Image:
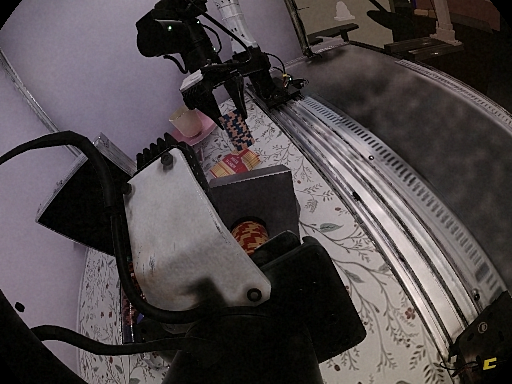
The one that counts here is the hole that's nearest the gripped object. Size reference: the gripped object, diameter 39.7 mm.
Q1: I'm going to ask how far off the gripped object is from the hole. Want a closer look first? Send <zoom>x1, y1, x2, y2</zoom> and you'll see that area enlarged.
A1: <zoom>210, 190, 310, 290</zoom>
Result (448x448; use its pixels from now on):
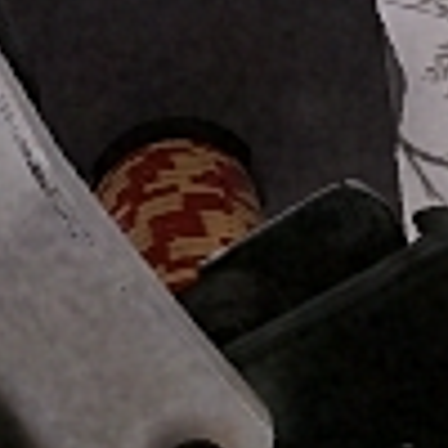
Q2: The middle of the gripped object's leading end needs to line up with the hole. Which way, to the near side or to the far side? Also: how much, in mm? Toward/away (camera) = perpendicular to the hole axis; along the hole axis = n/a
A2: Far side, 0.6 mm
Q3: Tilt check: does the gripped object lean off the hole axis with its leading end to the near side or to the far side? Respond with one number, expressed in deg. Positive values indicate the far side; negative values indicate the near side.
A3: -4
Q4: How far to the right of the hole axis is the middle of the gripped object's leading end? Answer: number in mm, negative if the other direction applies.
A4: -0.8
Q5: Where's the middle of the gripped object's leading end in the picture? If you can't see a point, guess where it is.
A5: (175, 212)
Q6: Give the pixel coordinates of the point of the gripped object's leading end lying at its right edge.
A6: (256, 199)
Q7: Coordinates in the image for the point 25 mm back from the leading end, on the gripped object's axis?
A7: (187, 273)
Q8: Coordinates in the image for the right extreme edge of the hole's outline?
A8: (266, 186)
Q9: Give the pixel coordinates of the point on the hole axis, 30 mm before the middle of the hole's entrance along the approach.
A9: (186, 263)
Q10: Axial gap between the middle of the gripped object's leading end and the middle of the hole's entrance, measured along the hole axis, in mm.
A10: 7.4 mm
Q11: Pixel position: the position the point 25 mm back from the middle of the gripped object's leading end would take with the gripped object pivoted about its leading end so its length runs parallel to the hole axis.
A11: (183, 267)
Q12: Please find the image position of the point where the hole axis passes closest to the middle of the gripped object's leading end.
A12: (178, 214)
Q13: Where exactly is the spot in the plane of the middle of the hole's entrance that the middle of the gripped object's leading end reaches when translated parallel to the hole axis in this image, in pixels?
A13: (173, 198)
